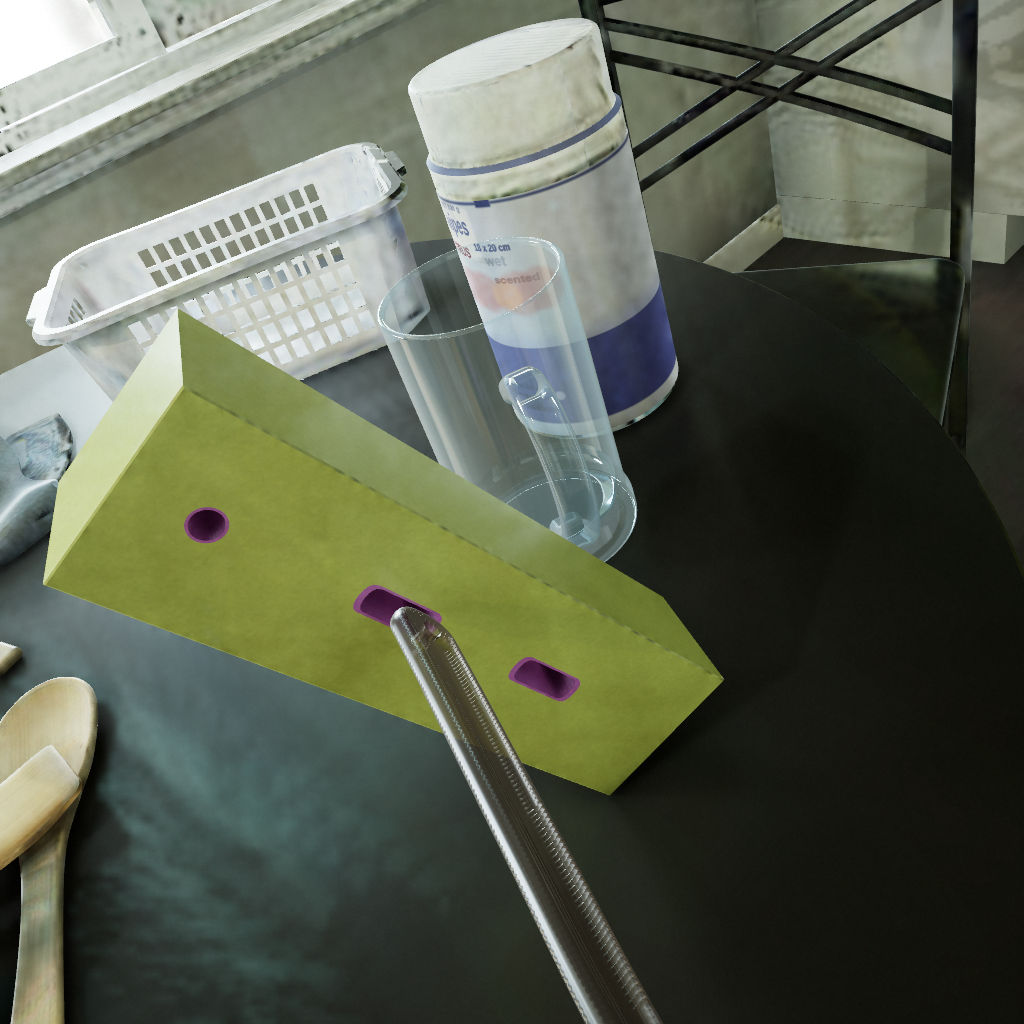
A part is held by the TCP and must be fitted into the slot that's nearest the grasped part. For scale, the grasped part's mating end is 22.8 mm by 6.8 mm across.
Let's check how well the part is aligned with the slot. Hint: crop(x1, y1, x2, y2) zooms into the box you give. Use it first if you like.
crop(300, 550, 600, 850)
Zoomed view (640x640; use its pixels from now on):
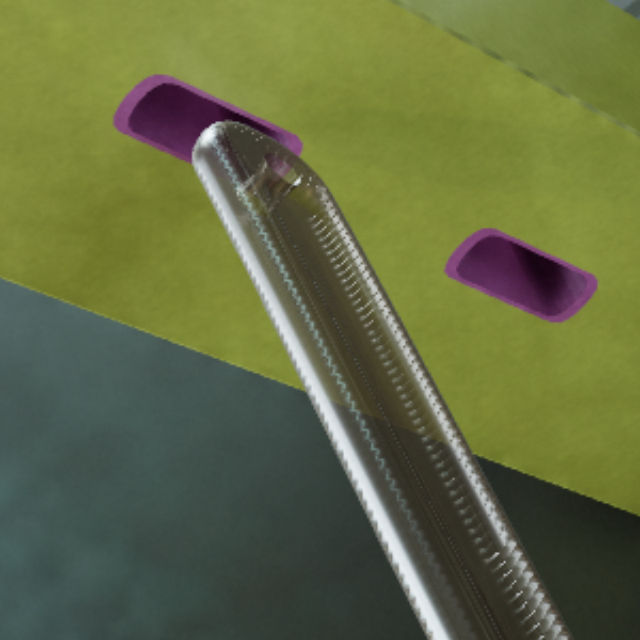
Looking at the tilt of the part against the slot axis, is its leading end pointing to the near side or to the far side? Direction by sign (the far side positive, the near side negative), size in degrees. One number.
1
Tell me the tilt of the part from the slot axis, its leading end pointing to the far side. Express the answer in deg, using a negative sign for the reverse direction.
1
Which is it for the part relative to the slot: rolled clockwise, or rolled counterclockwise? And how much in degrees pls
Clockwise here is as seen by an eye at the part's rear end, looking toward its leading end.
clockwise, 2°
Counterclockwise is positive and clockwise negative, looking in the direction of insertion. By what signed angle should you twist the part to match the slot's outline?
+2°
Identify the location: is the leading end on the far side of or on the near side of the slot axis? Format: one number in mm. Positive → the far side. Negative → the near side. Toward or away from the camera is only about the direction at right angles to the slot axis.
-0.2
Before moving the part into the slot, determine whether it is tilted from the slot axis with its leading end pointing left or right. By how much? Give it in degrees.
left, 4°
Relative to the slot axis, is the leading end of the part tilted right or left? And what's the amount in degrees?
left, 4°
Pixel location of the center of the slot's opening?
[210, 134]
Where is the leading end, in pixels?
[243, 142]
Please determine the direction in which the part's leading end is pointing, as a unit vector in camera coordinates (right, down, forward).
[-0.38, -0.49, 0.78]
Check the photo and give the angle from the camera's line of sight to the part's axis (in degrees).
41°
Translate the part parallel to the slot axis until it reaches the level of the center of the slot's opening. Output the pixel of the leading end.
[236, 123]
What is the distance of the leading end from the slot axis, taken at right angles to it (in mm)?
4.0 mm
